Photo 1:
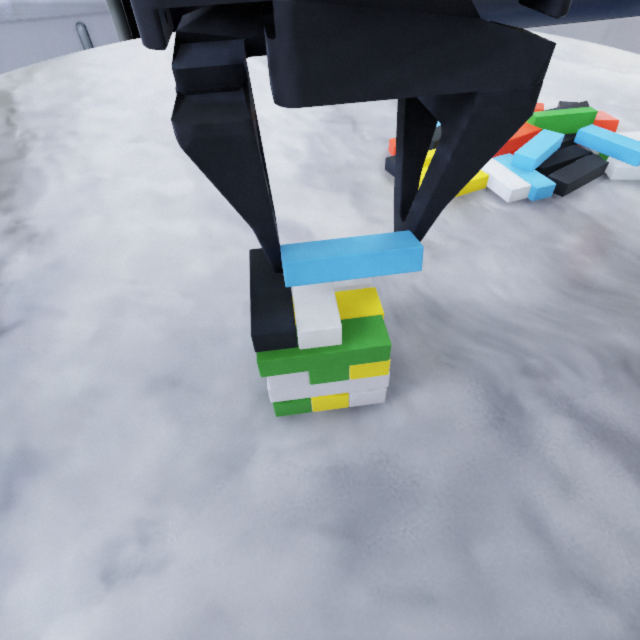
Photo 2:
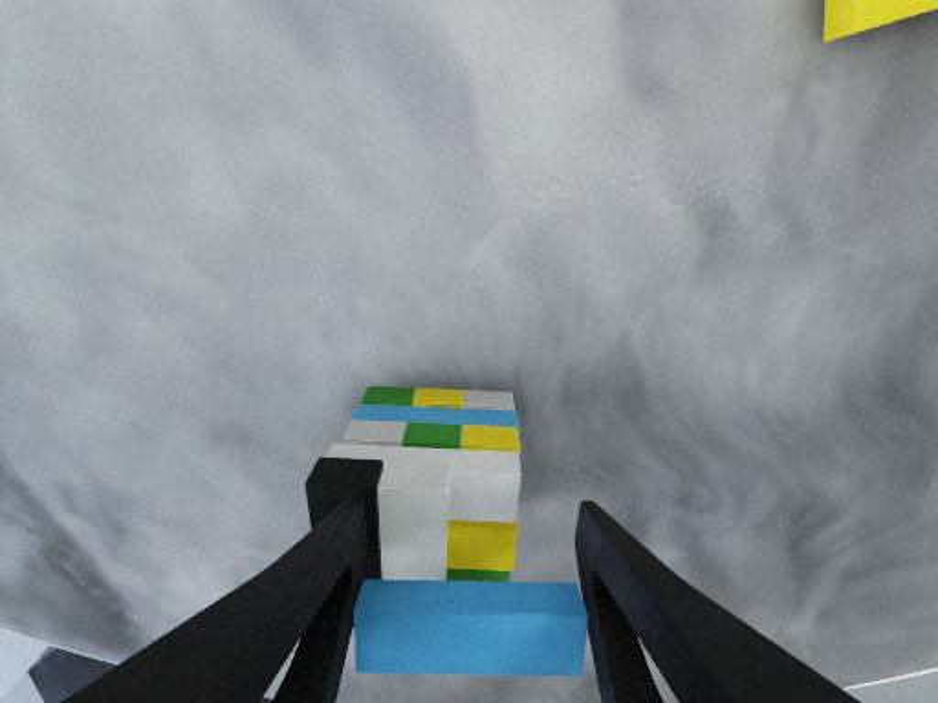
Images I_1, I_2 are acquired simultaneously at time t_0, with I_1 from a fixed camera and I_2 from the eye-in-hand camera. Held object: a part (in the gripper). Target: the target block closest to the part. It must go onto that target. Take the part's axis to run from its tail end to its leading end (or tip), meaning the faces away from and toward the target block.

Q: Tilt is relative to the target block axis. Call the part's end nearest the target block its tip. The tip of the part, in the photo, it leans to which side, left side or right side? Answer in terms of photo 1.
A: right
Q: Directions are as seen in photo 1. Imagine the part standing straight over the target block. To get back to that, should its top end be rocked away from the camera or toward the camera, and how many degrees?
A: Toward the camera, 13 degrees.
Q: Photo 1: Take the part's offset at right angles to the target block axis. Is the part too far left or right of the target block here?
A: left
